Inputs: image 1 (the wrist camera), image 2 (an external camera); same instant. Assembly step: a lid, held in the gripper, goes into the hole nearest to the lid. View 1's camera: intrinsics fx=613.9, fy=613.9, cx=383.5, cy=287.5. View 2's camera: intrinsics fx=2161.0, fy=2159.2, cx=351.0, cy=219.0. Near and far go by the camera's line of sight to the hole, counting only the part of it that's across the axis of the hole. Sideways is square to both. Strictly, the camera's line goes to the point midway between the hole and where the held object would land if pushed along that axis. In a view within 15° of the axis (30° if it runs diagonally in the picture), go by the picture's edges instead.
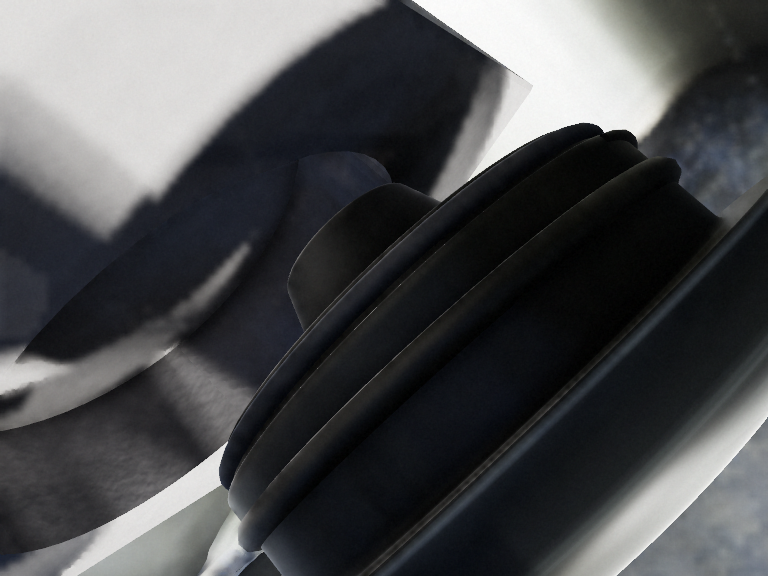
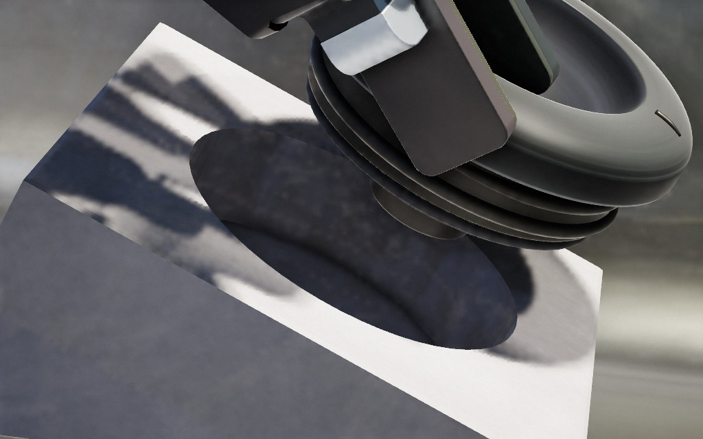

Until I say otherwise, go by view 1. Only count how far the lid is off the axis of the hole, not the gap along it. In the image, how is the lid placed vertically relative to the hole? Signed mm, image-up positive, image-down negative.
+26 mm
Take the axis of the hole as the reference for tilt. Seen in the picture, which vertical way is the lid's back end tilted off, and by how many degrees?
Down, 5°
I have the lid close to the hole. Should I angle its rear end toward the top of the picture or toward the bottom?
Top
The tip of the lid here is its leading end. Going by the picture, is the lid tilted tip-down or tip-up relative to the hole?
tip-up
